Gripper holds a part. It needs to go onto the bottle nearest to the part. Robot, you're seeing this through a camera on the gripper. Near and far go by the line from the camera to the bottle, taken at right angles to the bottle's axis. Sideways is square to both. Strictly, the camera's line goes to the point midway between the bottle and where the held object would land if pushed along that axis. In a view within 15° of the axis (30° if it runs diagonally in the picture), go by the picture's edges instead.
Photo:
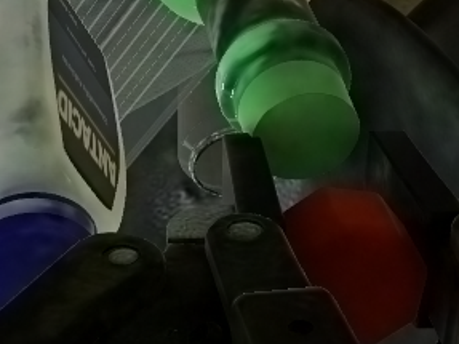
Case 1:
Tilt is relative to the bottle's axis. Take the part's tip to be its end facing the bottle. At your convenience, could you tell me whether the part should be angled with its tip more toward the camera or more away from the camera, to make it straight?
Toward
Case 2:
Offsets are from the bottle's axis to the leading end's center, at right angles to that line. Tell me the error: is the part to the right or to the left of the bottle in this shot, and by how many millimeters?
To the left, 2.1 millimeters
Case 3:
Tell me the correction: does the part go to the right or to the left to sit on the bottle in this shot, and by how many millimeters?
To the right, 2.1 millimeters
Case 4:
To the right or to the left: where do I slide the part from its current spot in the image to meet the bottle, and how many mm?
To the right, 2.1 mm
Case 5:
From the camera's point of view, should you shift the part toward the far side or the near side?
The near side
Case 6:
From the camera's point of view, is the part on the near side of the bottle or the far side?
The far side.
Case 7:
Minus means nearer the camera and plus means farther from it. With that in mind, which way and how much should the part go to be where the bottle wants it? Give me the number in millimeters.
-3.4 mm
